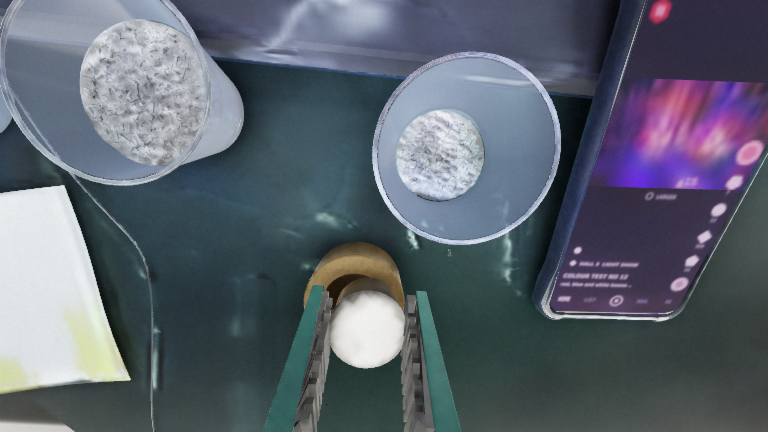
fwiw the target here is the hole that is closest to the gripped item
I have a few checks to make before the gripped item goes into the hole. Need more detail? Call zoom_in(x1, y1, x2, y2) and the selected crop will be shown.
zoom_in(290, 220, 450, 380)
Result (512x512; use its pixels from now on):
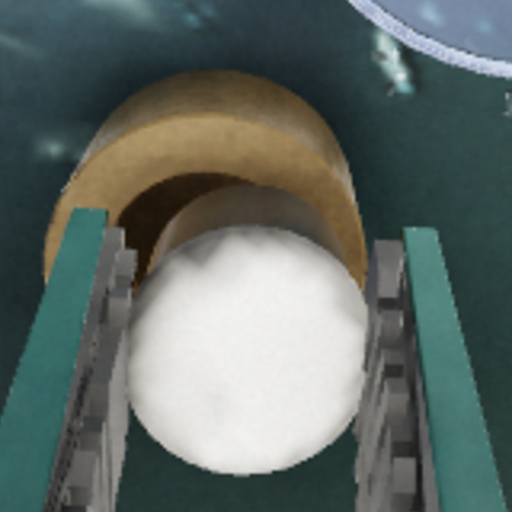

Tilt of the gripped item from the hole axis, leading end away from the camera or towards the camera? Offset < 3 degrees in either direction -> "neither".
away

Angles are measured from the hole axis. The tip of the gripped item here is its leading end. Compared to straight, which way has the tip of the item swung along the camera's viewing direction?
Away from the camera

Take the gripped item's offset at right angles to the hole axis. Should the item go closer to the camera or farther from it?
Farther

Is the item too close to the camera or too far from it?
Too close

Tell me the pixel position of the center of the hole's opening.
(205, 269)

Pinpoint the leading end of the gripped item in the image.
(248, 279)

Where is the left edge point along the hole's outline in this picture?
(102, 261)

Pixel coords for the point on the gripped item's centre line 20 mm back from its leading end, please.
(248, 348)

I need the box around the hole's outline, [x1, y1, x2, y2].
[102, 172, 308, 363]

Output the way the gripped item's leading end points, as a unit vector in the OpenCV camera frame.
[-0.05, -0.09, 0.99]

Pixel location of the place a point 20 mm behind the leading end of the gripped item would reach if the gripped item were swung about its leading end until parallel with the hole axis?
(244, 360)

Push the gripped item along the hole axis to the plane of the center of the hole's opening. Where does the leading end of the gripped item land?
(249, 268)
